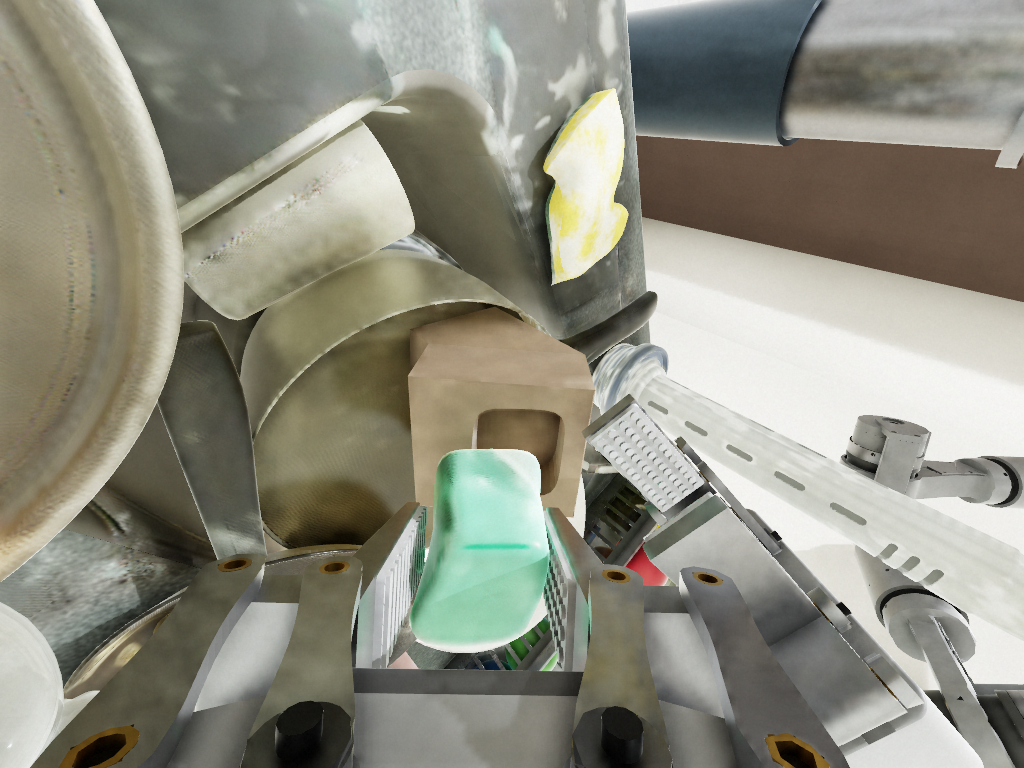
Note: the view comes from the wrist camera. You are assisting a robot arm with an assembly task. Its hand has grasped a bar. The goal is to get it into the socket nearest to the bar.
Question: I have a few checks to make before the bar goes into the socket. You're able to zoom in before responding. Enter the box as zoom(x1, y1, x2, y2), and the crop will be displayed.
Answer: zoom(370, 330, 730, 690)
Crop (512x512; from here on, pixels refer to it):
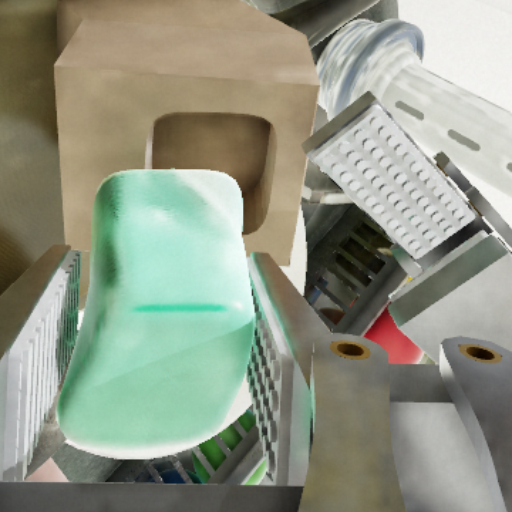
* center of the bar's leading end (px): (165, 241)
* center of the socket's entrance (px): (207, 176)
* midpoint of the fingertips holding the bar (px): (159, 296)
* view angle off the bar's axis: 39°
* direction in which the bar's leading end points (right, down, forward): [-0.01, -0.39, 0.92]
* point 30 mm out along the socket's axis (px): (203, 243)
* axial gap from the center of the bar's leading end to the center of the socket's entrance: 29.4 mm
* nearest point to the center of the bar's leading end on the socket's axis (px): (203, 241)
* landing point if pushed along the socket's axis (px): (175, 176)

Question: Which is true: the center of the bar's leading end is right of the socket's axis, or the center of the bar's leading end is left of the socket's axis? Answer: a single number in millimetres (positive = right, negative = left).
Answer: -10.4

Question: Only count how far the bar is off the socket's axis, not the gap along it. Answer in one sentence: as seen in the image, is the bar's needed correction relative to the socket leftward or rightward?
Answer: Its needed correction is rightward.

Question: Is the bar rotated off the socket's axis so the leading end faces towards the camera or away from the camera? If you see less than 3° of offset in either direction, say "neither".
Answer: away

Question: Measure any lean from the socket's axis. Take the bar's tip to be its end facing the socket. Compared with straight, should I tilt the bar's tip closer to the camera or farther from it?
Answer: Closer to the camera.

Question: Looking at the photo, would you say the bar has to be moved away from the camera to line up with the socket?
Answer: No

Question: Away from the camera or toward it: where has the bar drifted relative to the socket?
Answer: Away from it
